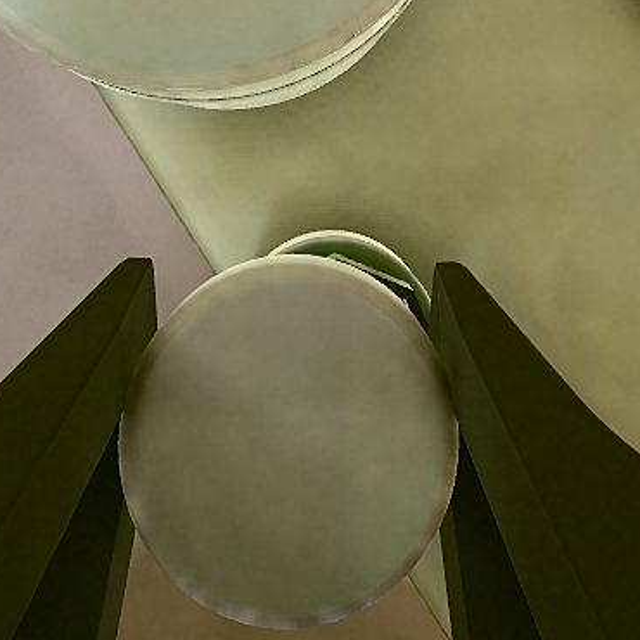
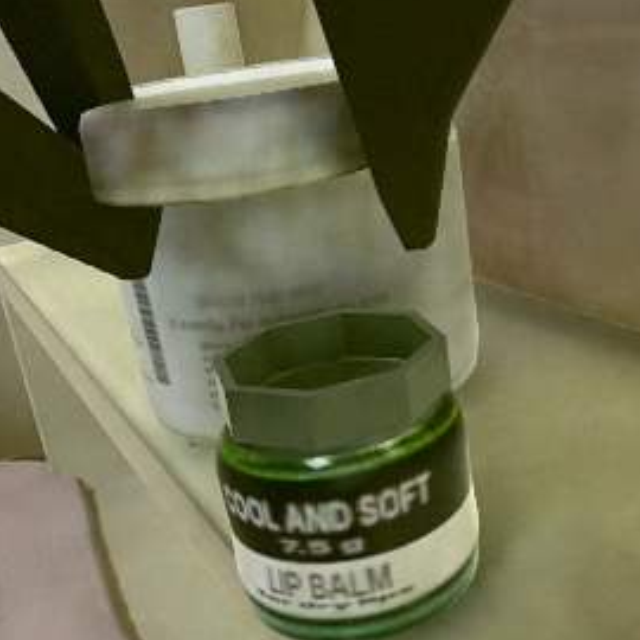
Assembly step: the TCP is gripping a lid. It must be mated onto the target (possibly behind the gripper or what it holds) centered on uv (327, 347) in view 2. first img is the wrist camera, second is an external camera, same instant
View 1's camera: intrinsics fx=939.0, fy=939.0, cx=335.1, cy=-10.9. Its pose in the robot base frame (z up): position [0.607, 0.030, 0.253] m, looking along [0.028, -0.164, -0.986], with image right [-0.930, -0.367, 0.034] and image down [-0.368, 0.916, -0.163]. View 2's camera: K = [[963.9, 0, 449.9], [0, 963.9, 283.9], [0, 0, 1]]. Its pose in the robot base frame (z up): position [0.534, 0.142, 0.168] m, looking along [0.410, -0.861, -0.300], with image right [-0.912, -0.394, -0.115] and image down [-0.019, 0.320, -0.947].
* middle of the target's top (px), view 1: [337, 372]
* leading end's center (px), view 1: [291, 418]
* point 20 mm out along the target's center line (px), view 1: [344, 418]
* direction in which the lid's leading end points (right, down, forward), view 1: [-0.02, 0.19, 0.98]
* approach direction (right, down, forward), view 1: [-0.03, 0.16, 0.99]
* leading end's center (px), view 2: [249, 173]
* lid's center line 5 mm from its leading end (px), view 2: [240, 128]
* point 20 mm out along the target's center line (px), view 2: [299, 178]
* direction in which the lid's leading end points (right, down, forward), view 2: [0.12, 0.95, 0.28]
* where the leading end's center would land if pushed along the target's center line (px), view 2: [281, 351]
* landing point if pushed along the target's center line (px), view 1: [293, 369]
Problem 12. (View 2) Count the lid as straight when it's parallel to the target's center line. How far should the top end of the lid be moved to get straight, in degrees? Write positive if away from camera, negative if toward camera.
-2°
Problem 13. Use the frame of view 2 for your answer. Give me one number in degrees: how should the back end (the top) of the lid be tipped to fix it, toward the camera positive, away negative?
+2°
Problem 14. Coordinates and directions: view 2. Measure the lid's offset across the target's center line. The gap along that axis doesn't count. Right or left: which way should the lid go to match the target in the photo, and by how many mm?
Right, 5 mm
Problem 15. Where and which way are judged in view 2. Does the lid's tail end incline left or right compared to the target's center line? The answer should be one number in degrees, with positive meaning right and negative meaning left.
0
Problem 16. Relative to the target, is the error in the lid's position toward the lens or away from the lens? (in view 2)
Away from the lens
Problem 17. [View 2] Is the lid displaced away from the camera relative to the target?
Yes
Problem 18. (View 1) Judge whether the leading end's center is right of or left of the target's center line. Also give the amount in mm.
left, 6 mm
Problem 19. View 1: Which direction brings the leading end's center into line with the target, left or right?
right
